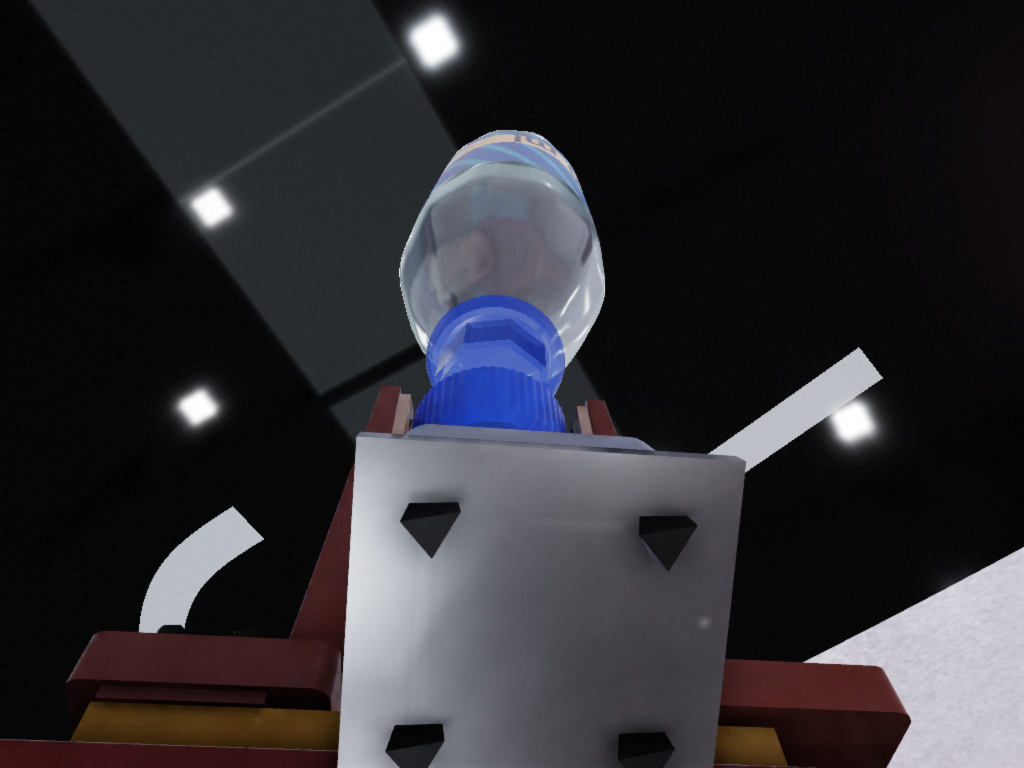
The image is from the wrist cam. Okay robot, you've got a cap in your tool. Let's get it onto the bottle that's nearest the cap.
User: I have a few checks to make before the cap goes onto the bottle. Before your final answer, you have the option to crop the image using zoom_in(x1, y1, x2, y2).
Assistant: zoom_in(380, 240, 670, 530)
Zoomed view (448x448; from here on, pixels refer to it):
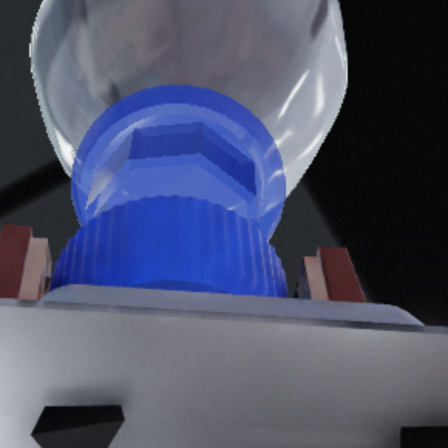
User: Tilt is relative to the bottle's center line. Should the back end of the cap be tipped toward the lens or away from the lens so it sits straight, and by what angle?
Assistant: Toward the lens, 7°
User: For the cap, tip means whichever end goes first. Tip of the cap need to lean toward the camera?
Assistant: No
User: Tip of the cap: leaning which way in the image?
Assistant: Left
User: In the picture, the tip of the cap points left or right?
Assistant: left
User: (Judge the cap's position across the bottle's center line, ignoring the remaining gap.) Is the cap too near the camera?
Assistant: No
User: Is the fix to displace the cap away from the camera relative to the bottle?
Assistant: No
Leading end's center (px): (168, 297)
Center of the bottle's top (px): (174, 235)
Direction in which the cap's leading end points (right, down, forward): [-0.03, -0.52, 0.85]
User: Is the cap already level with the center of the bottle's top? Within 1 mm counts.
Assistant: No
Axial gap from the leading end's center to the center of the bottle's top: 12 mm
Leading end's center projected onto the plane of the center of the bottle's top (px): (172, 255)
